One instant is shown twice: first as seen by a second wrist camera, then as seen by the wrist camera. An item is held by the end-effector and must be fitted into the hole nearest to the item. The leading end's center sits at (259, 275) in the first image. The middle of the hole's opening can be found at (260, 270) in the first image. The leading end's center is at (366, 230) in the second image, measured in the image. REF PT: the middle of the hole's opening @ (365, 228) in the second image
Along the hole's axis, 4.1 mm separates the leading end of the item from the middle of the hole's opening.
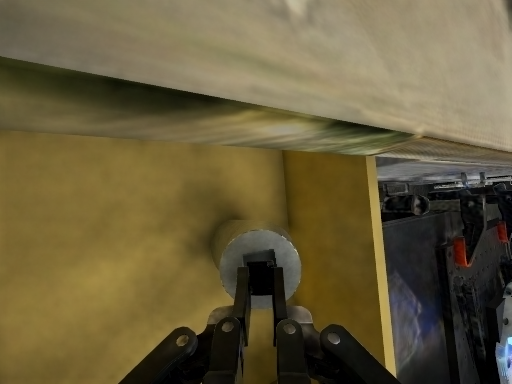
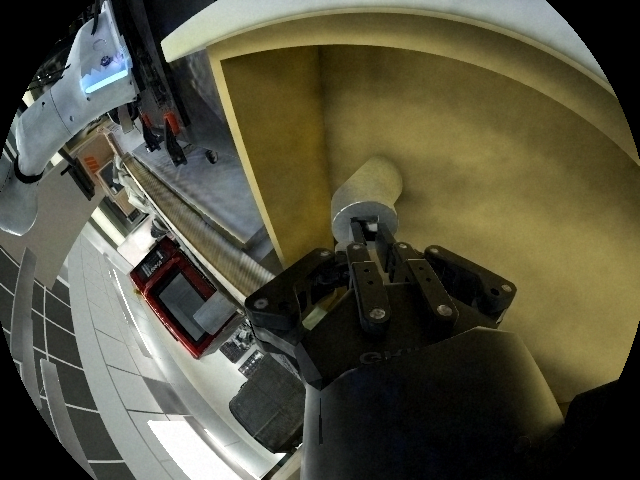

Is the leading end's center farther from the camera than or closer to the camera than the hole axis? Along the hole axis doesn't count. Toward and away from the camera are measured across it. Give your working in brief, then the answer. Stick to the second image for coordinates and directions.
The second image: leading end at (366, 230), hole at (365, 228)
The first image: leading end at (259, 275), hole at (260, 270)
Let g be the gap along the axis, d the offset away from the second image's camera, and s the offset to the right in the second image
s ≈ 0.6 mm
In the second image it looks 1.6 mm out along the axis: 0.7 g + 0.72 d = 1.6
In the first image it looks 3.2 mm out along the axis: 0.37 g - 0.88 d + 0.29 s = 3.2
Solving: g = 4.1 mm, d = -1.7 mm
=> Closer

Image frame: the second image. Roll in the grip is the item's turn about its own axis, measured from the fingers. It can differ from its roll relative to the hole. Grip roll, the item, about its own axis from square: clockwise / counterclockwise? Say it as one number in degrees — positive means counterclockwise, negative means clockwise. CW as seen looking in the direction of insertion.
-1

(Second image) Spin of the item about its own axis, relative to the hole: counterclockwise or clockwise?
Clockwise

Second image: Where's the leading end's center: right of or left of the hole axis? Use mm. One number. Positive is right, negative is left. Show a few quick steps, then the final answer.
Leading end at (366, 230), hole at (365, 228)
Gap along the axis ≈ 4.1 mm
Pushed straight in, it lands at (366, 226)
Its miss has a component of 0.7 px right
Scale that way ≈ 1.25 px/mm
Offset = 0.7 / 1.25 = 0.6 mm
=> 0.6
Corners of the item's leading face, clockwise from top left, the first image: (246, 260), (273, 260), (273, 290), (246, 291)
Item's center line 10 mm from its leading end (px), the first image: (259, 283)
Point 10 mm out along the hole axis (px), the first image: (259, 276)
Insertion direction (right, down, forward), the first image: [0.04, -0.07, 1.00]
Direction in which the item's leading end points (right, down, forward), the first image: [0.01, -0.14, 0.99]
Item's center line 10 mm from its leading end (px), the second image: (368, 238)
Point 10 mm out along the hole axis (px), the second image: (367, 237)
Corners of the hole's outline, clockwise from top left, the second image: (350, 217), (379, 214), (379, 238), (352, 241)
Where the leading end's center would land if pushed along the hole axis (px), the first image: (260, 273)
